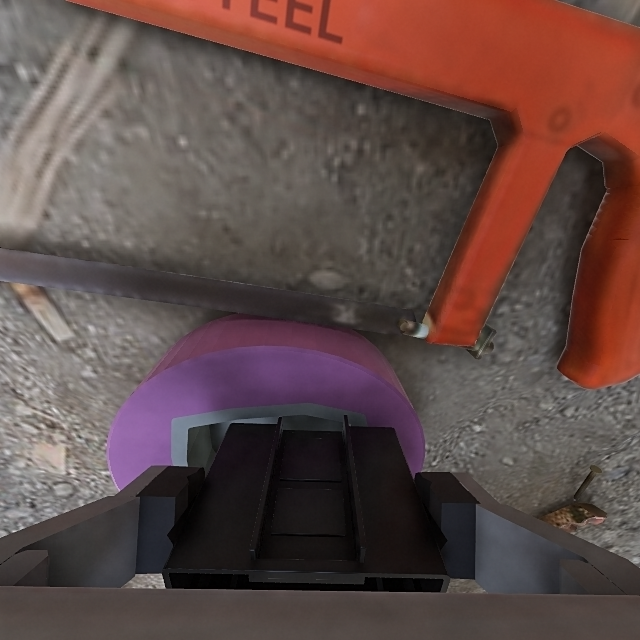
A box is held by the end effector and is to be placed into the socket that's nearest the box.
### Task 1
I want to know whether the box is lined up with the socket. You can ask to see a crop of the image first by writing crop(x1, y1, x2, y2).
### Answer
crop(70, 250, 460, 640)
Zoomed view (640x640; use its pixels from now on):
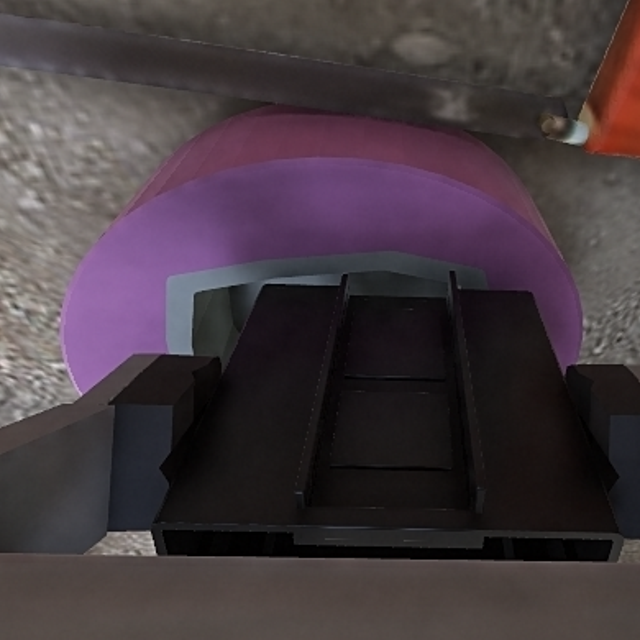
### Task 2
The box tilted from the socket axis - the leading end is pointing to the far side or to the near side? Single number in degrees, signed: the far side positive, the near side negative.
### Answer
7
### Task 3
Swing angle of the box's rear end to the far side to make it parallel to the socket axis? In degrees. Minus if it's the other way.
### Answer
7
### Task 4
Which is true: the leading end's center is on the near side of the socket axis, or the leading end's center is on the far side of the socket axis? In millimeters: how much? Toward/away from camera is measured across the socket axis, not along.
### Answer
near side, 6 mm
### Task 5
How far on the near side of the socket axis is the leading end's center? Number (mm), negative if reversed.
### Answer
6
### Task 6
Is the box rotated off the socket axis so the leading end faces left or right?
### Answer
right
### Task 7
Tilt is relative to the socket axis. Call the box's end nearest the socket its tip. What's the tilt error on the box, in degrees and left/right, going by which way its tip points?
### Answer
4° right
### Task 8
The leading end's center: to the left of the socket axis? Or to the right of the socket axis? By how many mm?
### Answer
right, 16 mm
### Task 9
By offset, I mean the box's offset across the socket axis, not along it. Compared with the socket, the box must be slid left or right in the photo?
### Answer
Left
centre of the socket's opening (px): [335, 372]
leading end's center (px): [395, 388]
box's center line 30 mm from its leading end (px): [389, 532]
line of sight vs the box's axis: 52 degrees
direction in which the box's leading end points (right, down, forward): [0.00, -0.33, 0.94]
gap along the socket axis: 8 mm
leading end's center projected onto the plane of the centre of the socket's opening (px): [394, 357]
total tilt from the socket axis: 8 degrees
